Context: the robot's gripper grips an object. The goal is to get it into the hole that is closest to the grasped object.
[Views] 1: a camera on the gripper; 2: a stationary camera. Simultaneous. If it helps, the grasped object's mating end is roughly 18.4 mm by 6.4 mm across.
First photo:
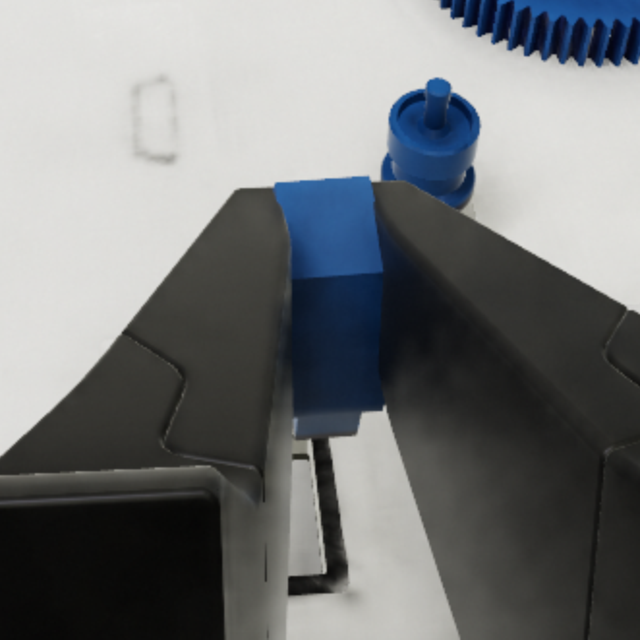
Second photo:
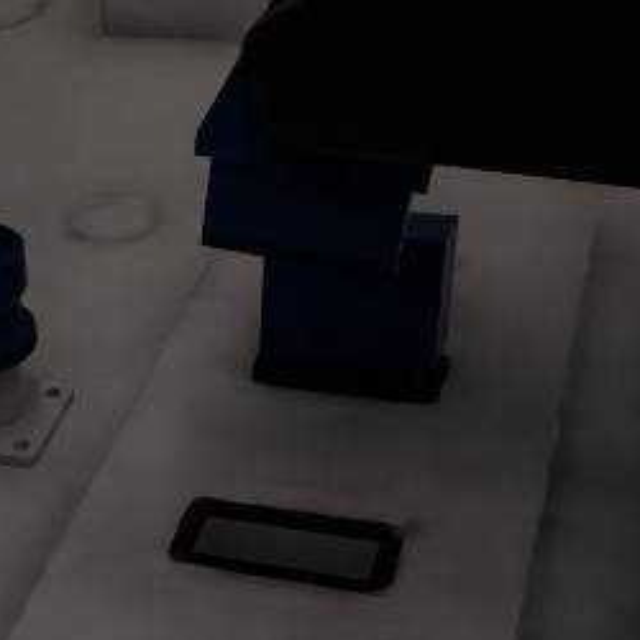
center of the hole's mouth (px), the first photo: (288, 496)
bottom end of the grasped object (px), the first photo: (313, 351)
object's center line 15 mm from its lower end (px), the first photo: (322, 286)
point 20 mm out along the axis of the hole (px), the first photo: (288, 419)
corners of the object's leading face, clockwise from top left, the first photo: (273, 275), (330, 270), (357, 435), (294, 440)
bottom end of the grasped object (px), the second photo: (301, 247)
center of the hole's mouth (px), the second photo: (285, 544)
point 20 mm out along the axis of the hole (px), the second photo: (288, 392)
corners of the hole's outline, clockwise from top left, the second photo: (207, 510), (382, 537), (369, 581), (188, 551)
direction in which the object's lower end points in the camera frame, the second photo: [-0.01, 0.78, 0.63]
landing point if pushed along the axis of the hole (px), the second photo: (294, 530)
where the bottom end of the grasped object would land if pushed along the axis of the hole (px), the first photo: (310, 498)
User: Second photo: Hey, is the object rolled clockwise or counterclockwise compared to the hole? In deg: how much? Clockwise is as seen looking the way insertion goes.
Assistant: 2° counterclockwise
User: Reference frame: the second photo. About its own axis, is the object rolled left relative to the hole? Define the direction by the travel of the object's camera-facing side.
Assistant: no
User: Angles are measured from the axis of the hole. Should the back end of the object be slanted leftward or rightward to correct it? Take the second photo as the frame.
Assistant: It should be slanted leftward.
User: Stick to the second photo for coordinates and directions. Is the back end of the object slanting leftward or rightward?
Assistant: It slants rightward.
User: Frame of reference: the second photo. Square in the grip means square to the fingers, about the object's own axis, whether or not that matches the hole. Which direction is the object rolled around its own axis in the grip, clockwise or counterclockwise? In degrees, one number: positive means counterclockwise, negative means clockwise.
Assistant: +2
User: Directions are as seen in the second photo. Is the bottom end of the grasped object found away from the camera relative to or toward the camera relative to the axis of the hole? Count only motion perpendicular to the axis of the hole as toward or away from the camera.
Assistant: away
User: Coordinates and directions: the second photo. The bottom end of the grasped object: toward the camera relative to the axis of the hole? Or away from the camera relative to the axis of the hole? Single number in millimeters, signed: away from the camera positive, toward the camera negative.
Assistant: +3
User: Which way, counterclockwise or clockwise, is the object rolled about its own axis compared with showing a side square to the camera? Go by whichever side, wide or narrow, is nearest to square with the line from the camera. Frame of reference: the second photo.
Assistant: clockwise
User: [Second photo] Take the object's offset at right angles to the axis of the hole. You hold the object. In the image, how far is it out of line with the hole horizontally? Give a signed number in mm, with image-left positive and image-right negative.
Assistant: -1 mm
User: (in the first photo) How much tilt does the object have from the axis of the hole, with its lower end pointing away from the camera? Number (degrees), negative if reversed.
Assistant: +7
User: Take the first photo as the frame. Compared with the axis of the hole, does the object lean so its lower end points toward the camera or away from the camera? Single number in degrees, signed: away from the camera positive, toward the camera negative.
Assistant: +7
